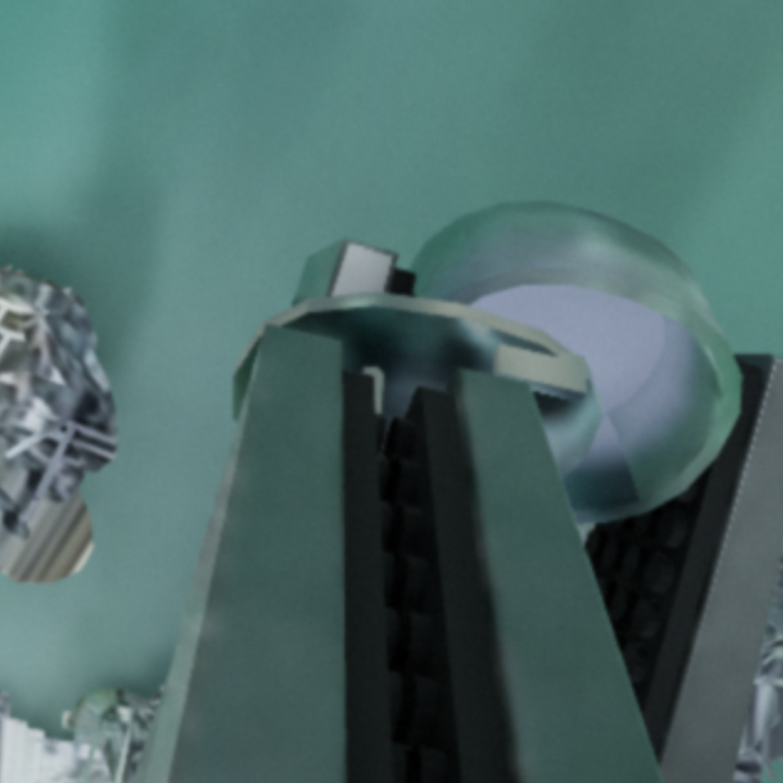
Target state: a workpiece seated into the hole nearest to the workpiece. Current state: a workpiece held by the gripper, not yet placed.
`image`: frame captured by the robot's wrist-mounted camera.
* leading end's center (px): (412, 403)
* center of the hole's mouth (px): (563, 403)
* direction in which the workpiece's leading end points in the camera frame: [0.14, -0.77, 0.62]
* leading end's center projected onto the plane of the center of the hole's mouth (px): (402, 294)
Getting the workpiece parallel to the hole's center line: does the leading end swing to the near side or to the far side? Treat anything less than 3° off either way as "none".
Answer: far side
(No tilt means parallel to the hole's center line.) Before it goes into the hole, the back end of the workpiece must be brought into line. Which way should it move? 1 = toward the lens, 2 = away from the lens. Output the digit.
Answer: 1
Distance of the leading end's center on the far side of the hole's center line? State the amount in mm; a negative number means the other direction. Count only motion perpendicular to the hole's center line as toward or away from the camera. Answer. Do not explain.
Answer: -12.6
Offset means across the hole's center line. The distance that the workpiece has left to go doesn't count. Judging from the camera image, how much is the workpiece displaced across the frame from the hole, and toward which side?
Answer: 10.5 mm toward the left
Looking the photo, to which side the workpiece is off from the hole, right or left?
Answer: Left
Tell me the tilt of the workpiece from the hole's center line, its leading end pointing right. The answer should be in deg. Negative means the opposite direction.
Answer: 8
